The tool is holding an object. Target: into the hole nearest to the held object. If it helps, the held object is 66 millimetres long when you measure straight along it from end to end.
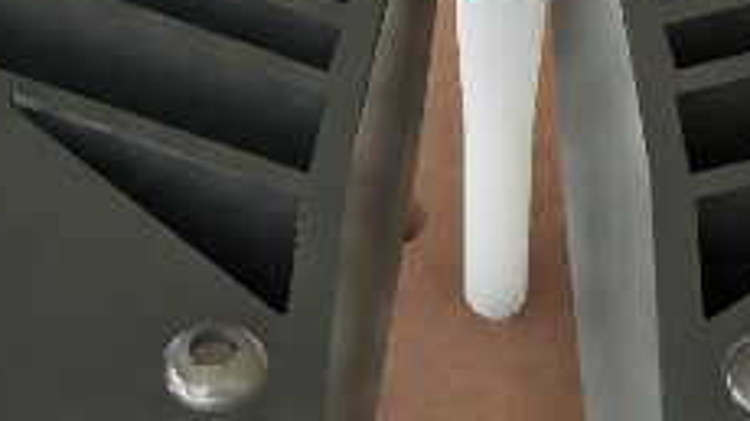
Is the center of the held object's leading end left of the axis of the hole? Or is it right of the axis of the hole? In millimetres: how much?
8 mm right

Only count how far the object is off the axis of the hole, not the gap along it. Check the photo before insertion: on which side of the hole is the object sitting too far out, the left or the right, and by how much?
The right, 8 mm

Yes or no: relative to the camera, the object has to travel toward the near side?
No

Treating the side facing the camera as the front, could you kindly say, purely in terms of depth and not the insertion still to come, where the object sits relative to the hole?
In front of it

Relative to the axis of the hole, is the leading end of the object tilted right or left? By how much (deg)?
1 deg left

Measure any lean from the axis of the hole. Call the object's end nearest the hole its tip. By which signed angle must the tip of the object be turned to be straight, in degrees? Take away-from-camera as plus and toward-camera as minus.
-7°
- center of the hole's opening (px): x=386, y=217
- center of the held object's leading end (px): x=495, y=293
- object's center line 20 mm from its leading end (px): x=497, y=148
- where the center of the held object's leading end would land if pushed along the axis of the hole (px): x=495, y=301
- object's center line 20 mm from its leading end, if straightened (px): x=492, y=119
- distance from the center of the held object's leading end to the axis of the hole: 12 mm
